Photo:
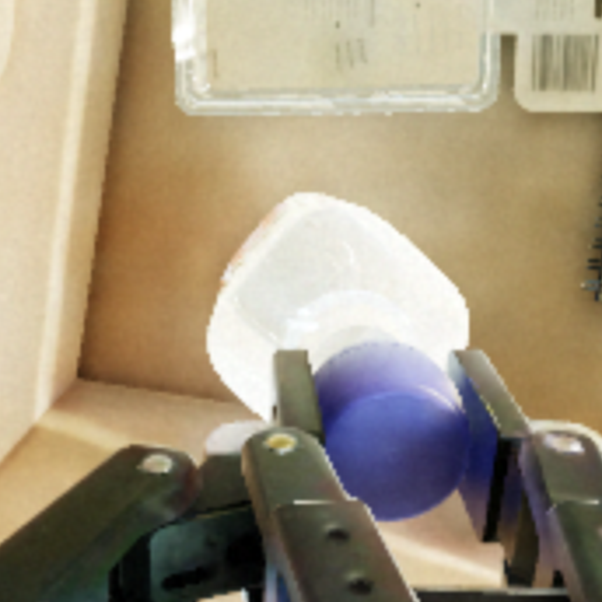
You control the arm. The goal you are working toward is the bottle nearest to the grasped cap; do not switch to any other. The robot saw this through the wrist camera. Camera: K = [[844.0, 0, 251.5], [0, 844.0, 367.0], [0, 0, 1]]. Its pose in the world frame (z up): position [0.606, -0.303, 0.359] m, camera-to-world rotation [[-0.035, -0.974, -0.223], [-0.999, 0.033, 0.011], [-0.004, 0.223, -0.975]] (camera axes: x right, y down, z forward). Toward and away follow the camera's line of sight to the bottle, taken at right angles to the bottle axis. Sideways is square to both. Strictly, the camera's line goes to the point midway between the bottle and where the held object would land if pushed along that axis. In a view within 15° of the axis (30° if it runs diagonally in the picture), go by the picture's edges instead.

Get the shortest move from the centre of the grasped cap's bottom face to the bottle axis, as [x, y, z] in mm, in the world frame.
[1.5, 0.8, 0.0]
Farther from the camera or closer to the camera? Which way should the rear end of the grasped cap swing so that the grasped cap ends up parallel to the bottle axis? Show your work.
If it were straight, the grasped cap would be seen about 17° from end-on
It's seen about 26° from end-on
Its rear end leans 26 - 17 = 9° farther from the camera, so its leading end points closer to the camera
So: closer
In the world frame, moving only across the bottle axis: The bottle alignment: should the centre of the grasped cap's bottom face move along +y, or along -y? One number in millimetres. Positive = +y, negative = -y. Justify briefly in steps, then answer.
Move right ≈ -0.1 mm, along [0.44, -0.90, 0.00]
Move farther from the camera ≈ -1.7 mm, along [-0.90, -0.44, 0.00]
y: -0.1 × -0.9 + -1.7 × -0.44 = 0.8 mm
So: 0.8
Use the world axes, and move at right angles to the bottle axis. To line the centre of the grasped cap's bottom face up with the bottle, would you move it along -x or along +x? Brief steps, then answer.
Move right ≈ -0.1 mm, along [0.44, -0.90, 0.00]
Move farther from the camera ≈ -1.7 mm, along [-0.90, -0.44, 0.00]
x: -0.1 × 0.44 + -1.7 × -0.9 = 1.5 mm
So: +x
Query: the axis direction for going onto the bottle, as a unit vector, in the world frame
[0.00, 0.00, -1.00]
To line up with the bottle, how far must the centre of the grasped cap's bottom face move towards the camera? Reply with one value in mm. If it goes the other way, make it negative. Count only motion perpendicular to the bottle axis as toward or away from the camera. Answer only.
1.7
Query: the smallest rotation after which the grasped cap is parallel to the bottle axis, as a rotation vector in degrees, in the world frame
[0, 10, 0]
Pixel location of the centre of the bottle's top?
(359, 376)
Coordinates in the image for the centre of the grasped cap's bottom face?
(375, 404)
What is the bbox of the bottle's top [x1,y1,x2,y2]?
[308, 325, 411, 425]
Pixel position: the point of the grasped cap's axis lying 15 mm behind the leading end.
(387, 439)
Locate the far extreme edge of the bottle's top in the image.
(383, 420)
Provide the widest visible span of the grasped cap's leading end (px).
147
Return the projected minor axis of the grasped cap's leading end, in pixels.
131
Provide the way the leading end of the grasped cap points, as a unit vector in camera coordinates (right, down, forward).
[-0.01, -0.38, 0.92]
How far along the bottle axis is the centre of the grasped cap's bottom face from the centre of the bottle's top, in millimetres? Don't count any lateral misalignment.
Hard to tell at this size: roughly 12 to 32 mm. A closer look would help.
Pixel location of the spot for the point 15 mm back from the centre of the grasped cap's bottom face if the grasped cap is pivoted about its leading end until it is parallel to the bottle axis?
(386, 426)
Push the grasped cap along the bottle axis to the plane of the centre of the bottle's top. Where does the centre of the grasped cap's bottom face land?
(363, 382)
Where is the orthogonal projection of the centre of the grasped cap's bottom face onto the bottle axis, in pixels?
(371, 397)
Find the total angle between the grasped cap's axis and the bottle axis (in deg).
10
